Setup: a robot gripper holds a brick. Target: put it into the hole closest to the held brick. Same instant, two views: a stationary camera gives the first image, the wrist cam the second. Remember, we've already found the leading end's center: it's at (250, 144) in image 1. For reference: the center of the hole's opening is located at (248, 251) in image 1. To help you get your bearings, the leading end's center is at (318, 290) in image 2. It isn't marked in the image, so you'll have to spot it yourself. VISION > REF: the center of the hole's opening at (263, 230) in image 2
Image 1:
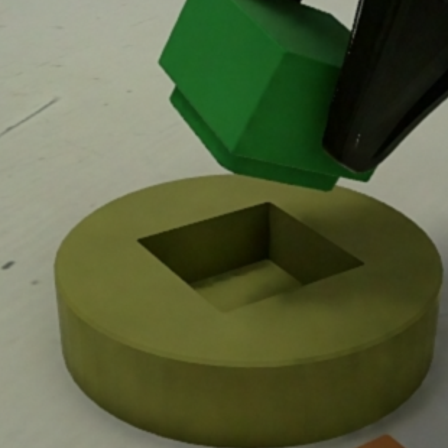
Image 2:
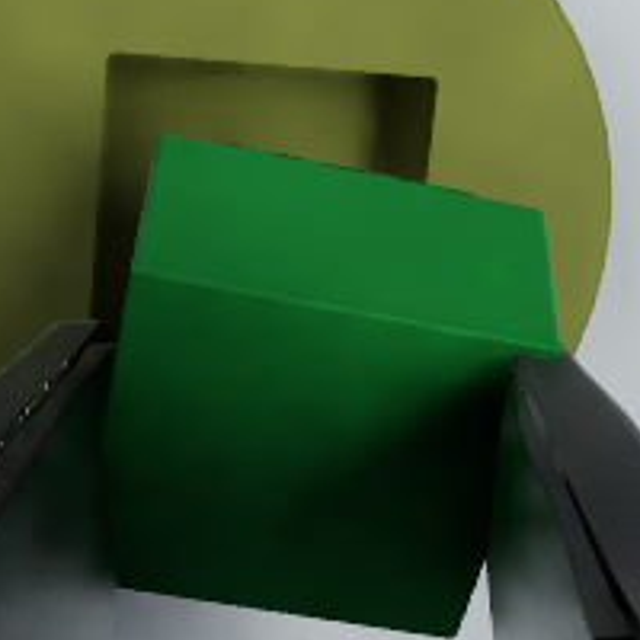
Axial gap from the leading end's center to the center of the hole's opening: 22.7 mm

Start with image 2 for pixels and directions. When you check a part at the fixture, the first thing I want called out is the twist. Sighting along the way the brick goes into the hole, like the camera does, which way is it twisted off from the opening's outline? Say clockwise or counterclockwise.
clockwise

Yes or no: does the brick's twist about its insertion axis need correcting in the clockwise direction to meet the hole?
No
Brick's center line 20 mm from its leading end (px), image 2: (310, 439)
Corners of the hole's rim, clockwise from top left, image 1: (135, 239), (269, 201), (366, 264), (222, 313)

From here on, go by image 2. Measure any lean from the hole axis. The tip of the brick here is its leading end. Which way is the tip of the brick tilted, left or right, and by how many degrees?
Right, 16 degrees

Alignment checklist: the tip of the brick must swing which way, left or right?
left

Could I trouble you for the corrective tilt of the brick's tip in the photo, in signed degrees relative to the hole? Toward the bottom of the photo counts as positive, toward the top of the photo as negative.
+20°

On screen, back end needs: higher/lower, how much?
Higher, 20°
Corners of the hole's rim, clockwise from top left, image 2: (107, 51), (438, 77), (402, 389), (85, 385)
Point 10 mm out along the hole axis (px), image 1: (248, 206)

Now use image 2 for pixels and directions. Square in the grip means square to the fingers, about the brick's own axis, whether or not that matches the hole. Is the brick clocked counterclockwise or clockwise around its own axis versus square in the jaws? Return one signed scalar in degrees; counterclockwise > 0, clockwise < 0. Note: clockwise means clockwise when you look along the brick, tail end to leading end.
-13
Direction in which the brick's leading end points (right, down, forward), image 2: [-0.04, -0.61, 0.79]
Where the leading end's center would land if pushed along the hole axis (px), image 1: (248, 252)
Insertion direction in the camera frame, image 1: [0.00, 0.87, 0.49]

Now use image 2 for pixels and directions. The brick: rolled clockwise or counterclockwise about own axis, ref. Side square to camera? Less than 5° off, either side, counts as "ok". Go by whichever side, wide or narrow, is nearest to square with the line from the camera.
Clockwise
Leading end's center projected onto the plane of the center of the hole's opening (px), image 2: (261, 230)
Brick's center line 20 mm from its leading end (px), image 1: (300, 49)
